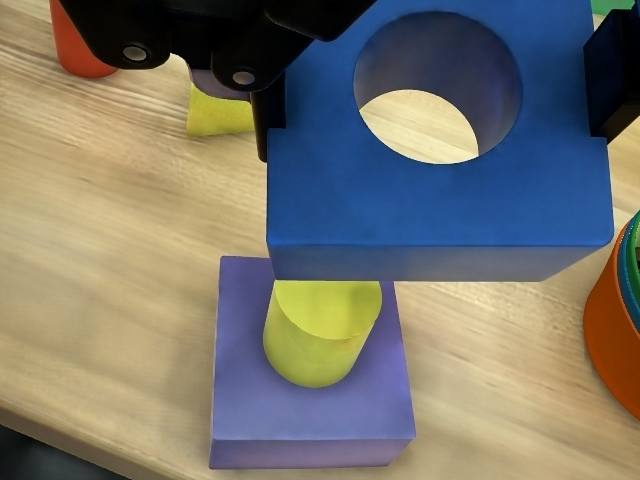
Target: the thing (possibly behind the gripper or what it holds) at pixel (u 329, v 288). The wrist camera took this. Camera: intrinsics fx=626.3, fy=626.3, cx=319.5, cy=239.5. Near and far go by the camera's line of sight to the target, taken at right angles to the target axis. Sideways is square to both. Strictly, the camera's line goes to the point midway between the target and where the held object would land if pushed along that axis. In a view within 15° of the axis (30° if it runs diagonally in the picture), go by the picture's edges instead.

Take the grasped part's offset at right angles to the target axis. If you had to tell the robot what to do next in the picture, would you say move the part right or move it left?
I'd say move it left.
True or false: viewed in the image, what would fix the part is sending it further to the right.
False
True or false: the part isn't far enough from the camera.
False
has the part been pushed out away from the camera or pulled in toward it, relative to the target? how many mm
pushed out away from the camera, 15 mm
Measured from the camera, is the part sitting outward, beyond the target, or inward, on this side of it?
Outward
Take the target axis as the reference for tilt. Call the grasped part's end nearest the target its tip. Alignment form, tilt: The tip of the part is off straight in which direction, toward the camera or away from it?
The tip is off straight by 22.5° away from the camera.
